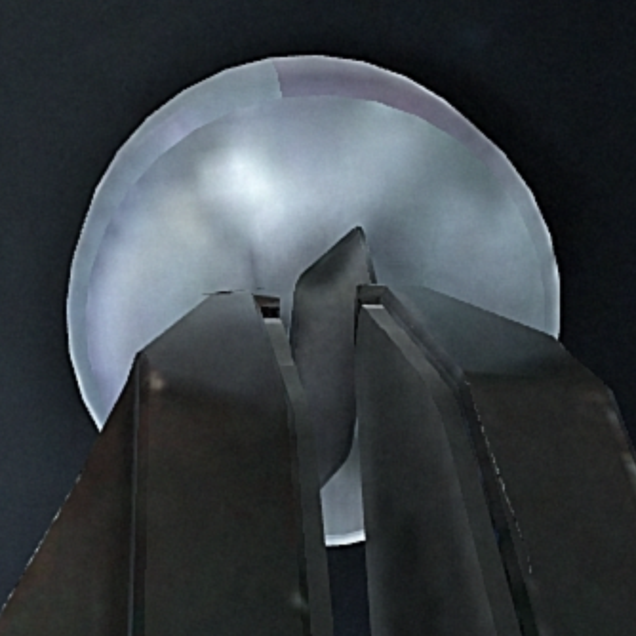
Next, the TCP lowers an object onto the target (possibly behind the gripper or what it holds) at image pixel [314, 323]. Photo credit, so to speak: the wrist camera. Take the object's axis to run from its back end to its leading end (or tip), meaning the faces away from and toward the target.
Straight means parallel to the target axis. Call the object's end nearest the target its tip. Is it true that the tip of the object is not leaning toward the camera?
Yes
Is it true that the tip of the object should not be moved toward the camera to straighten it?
No
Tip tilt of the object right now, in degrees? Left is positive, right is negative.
+6°
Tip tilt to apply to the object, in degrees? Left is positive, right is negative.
-6°
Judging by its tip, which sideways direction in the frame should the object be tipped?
Right
